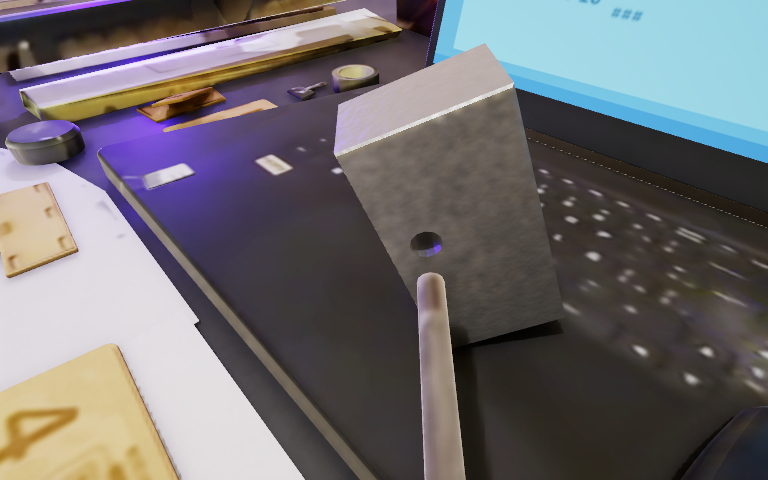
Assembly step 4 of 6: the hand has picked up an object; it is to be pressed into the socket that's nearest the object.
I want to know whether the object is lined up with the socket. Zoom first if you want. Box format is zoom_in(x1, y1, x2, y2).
zoom_in(330, 190, 500, 360)
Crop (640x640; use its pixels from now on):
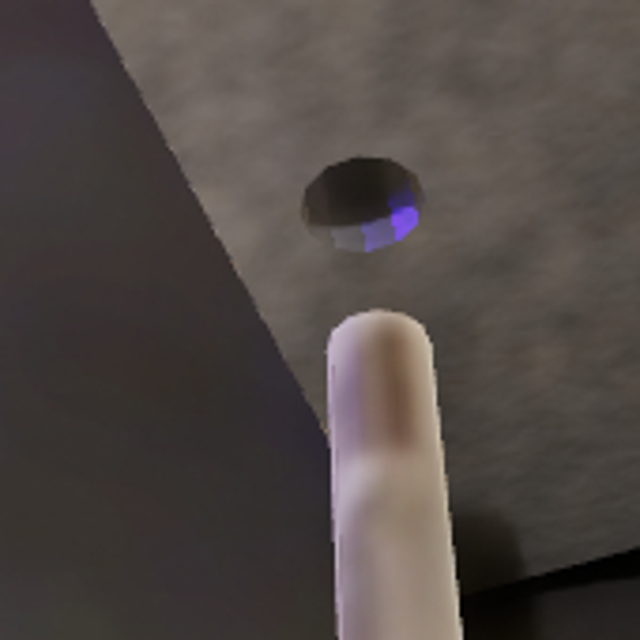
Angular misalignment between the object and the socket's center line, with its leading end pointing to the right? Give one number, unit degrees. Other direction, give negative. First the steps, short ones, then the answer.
Leading end at [378, 346]
20 mm back along its center line: [393, 557]
If it were straight, that would be at [414, 556]
The difference has a component of 20.4 px to the left
At about 14.73 px/mm, that's 20.4 / 14.73 = 1.4 mm
Its rear end leans asin(1.4 / 20) = 4° that way, so its leading end points to the right
So: +4
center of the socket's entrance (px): [362, 205]
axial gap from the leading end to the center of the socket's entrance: 16.8 mm
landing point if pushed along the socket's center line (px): [354, 205]
